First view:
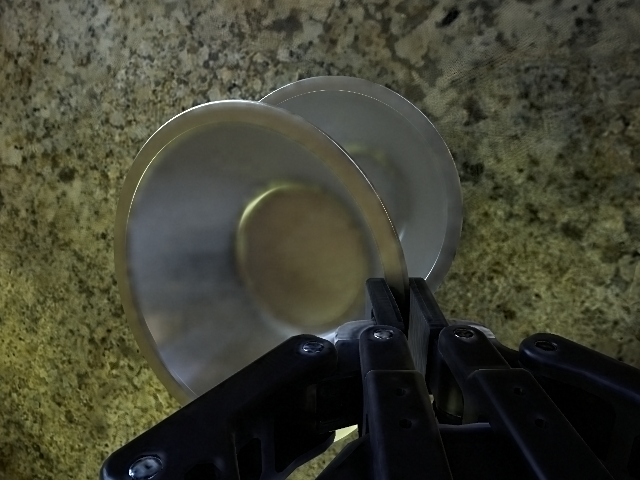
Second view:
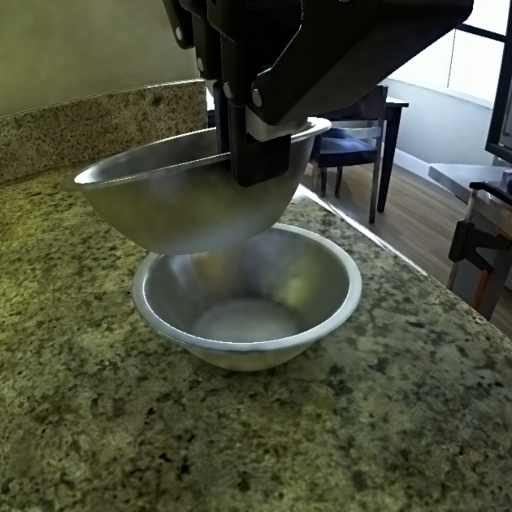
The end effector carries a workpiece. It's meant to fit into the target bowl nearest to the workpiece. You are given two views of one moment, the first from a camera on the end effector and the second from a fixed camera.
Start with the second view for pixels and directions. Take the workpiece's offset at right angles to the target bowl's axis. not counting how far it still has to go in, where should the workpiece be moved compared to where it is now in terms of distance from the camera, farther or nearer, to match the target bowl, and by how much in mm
farther, 7.1 mm
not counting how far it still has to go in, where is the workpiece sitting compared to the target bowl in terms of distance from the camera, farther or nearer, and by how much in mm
nearer, 7.1 mm
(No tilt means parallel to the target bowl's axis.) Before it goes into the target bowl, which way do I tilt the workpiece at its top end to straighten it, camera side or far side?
Camera side
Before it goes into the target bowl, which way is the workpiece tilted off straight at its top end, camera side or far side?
Far side
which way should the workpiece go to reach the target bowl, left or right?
right
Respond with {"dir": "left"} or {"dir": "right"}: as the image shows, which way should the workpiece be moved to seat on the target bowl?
{"dir": "right"}
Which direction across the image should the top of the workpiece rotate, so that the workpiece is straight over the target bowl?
Right
